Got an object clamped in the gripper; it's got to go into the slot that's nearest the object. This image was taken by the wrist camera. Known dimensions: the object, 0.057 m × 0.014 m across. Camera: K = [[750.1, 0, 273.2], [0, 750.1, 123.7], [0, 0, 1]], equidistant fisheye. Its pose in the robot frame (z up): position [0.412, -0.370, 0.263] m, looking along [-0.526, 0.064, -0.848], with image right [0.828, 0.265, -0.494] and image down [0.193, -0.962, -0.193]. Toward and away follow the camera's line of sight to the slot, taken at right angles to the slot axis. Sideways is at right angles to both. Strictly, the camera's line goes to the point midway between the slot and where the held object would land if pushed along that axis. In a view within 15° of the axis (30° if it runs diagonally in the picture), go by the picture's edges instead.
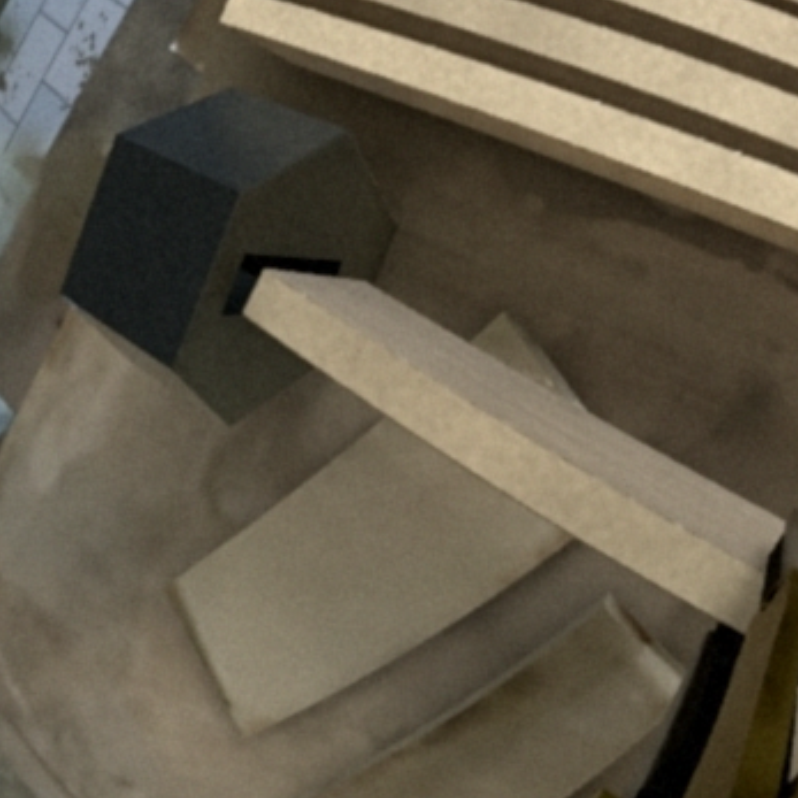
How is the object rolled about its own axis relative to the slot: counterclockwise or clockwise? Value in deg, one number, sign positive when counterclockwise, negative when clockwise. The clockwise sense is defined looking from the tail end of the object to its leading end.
-1
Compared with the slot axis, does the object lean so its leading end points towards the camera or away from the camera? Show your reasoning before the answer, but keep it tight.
If it were straight, the object would be seen about 66° from end-on
It's seen about 62° from end-on
Its tail end leans 66 - 62 = 4° towards the camera, so its leading end points away from the camera
So: Away
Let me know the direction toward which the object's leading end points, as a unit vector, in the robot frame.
[-0.98, 0.20, -0.09]
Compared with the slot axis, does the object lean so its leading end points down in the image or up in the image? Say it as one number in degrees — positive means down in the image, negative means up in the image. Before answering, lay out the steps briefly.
Leading end at (308, 295)
50 mm back along its center line: (449, 385)
If it were straight, that would be at (461, 369)
The difference has a component of 19.6 px down in the image
At about 3.79 px/mm, that's 19.6 / 3.79 = 5.2 mm
Its tail end leans asin(5.2 / 50) = 6° that way, so its leading end points up in the image
So: -6
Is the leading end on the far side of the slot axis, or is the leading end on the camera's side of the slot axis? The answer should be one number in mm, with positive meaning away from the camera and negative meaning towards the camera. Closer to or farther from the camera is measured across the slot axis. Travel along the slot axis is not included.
-0.2
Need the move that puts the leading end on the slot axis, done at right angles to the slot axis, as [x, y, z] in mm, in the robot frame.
[0.0, 0.0, -0.2]
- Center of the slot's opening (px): (288, 285)
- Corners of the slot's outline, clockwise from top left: (245, 253), (342, 261), (322, 310), (220, 315)
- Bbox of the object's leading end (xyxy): [240, 267, 364, 318]
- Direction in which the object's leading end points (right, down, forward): [-0.71, -0.37, 0.60]
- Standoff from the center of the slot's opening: 7.3 mm
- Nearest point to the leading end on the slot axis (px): (308, 295)
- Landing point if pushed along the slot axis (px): (288, 285)
